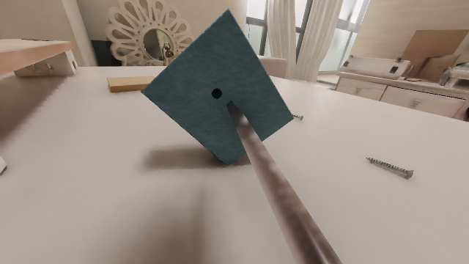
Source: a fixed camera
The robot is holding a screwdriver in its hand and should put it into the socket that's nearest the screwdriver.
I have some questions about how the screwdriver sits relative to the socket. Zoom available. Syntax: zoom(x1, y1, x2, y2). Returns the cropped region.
zoom(190, 60, 290, 160)
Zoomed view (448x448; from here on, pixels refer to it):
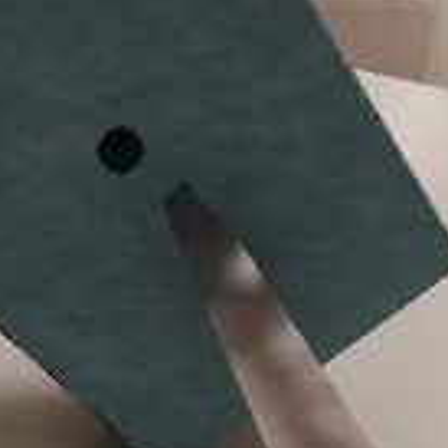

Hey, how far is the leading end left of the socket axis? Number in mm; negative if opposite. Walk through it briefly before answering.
Leading end at (178, 190), socket at (121, 151)
Gap along the axis ≈ 14.7 mm
Pushed straight in, it lands at (160, 152)
Its miss has a component of 36.2 px right
Scale that way ≈ 7.87 px/mm
Offset = 36.2 / 7.87 = 4.6 mm
So: -4.6

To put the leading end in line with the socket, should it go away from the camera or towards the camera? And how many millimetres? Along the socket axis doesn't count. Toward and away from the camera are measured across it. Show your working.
Leading end at (178, 190), socket at (121, 151)
Gap along the axis ≈ 14.7 mm
Pushed straight in, it lands at (160, 152)
Its miss has a component of 16.0 px away from the camera
Scale that way ≈ 7.84 px/mm
Offset = 16.0 / 7.84 = 2.0 mm
So: 2.0 mm towards

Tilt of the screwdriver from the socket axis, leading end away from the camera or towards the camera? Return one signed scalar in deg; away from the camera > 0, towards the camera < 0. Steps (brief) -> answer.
Leading end at (178, 190)
30 mm back along its center line: (247, 318)
If it were straight, that would be at (241, 325)
The difference has a component of 4.7 px towards the camera
At about 11.78 px/mm, that's 4.7 / 11.78 = 0.4 mm
Its tail end leans asin(0.4 / 30) = 1° that way, so its leading end points away from the camera
So: 1

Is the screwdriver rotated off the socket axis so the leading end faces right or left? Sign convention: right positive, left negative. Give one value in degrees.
-1

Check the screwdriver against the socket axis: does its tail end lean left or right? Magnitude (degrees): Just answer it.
1° right
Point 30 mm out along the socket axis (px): (148, 244)
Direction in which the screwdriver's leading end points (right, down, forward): [-0.19, -0.47, 0.86]
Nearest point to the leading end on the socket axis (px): (132, 188)
